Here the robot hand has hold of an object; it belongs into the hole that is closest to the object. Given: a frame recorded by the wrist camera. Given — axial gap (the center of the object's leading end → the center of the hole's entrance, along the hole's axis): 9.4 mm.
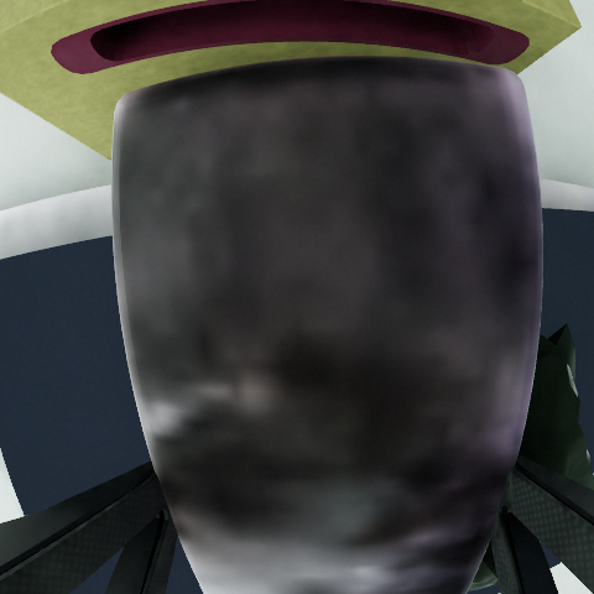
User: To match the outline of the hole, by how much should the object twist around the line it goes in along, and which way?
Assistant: Clockwise, 9°.
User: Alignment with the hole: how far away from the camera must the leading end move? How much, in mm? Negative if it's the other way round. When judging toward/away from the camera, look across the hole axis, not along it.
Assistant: -1.8
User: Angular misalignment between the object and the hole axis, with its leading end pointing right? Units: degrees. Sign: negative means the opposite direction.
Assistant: 1
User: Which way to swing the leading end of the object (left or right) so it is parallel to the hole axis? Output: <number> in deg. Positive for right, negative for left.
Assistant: -1
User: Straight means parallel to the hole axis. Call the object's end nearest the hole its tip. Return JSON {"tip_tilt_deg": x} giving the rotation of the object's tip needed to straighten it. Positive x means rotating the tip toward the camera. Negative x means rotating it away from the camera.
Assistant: {"tip_tilt_deg": -4}
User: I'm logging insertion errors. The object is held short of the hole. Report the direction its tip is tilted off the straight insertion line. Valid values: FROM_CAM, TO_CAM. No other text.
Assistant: TO_CAM
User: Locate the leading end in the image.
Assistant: [314, 62]
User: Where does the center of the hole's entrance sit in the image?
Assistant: [298, 19]
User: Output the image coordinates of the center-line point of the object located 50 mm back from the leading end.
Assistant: [329, 351]
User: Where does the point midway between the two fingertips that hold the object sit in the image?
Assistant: [334, 498]
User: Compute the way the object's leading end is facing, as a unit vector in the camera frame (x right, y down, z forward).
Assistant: [-0.05, -0.99, -0.15]
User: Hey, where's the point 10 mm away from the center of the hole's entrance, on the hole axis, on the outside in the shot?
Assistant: [301, 60]
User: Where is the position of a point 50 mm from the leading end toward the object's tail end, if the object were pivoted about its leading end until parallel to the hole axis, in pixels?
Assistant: [333, 357]
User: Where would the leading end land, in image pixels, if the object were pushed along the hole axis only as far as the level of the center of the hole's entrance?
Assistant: [310, 24]
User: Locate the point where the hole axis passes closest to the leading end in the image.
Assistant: [301, 58]
